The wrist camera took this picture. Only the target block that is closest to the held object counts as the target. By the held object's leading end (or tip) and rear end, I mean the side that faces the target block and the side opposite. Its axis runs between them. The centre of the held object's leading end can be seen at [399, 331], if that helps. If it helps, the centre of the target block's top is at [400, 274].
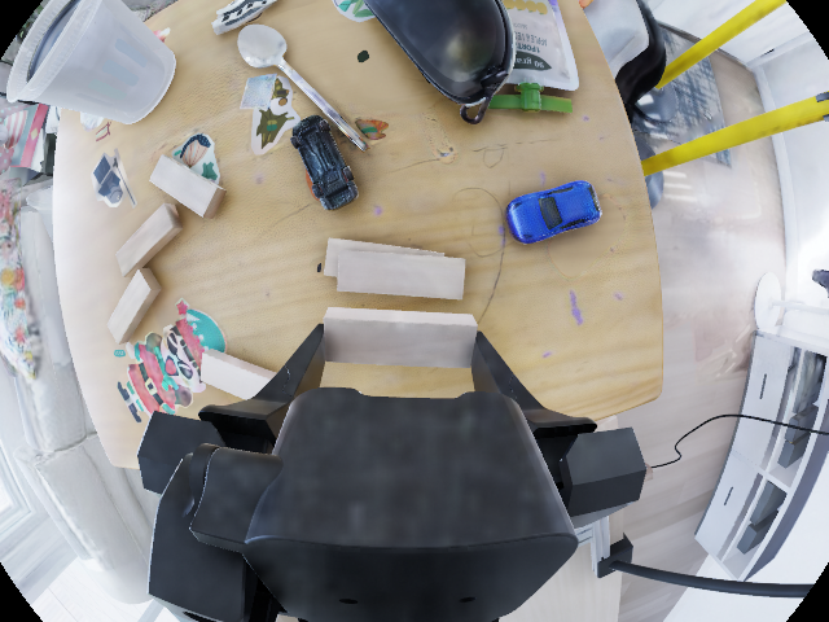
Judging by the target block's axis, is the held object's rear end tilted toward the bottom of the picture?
yes

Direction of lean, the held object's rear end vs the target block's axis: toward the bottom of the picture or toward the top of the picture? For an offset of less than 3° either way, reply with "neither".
down

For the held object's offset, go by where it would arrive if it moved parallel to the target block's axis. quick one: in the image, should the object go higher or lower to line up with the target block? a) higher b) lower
a

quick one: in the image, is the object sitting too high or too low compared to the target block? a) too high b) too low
b

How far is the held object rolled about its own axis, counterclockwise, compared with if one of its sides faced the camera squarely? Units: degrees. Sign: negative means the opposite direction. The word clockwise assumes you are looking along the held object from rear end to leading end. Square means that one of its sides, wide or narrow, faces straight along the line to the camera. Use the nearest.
-5
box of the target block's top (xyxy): [336, 249, 466, 300]
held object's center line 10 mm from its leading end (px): [399, 340]
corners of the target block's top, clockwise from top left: [338, 249], [466, 258], [463, 300], [336, 291]
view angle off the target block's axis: 4°

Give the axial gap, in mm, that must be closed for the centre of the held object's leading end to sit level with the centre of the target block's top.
Hard to tell from nearly end-on: about 8 to 29 mm. A side view would help.
